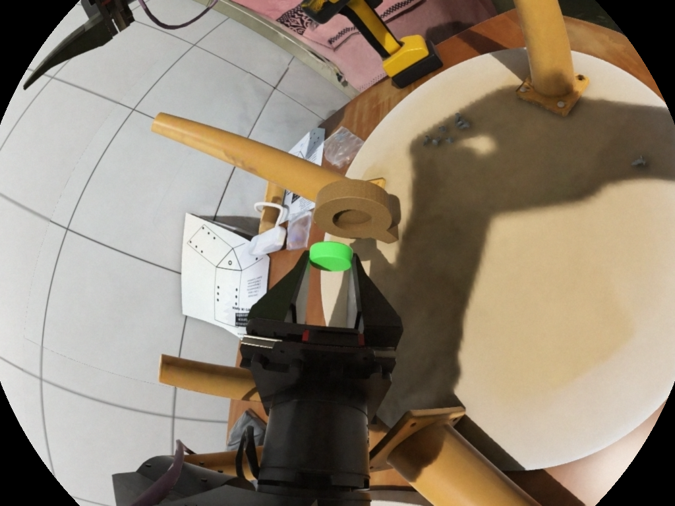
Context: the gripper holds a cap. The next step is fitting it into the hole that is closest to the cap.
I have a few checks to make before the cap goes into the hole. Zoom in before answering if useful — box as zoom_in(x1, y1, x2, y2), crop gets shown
zoom_in(270, 140, 420, 290)
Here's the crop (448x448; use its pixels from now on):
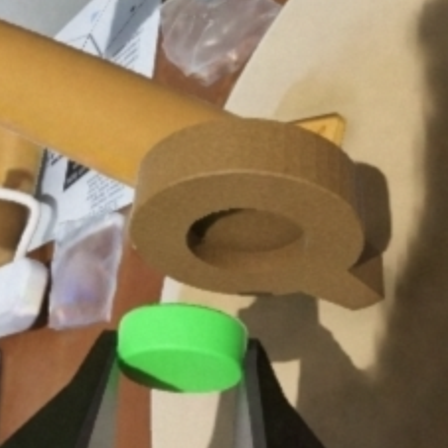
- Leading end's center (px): x=183, y=331
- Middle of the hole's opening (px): x=246, y=242
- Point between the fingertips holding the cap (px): x=181, y=375
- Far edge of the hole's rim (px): x=242, y=272
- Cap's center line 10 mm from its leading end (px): x=180, y=367
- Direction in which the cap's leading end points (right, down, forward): [0.06, -0.92, 0.39]
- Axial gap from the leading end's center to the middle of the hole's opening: 31.0 mm
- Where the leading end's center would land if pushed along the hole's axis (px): x=192, y=230
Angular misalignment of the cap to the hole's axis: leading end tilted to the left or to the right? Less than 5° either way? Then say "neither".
neither
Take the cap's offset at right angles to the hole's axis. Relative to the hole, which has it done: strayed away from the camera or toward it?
toward
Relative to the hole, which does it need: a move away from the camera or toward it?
away
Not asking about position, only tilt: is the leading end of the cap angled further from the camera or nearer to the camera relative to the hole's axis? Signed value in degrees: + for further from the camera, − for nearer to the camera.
-1
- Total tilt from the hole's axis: 1°
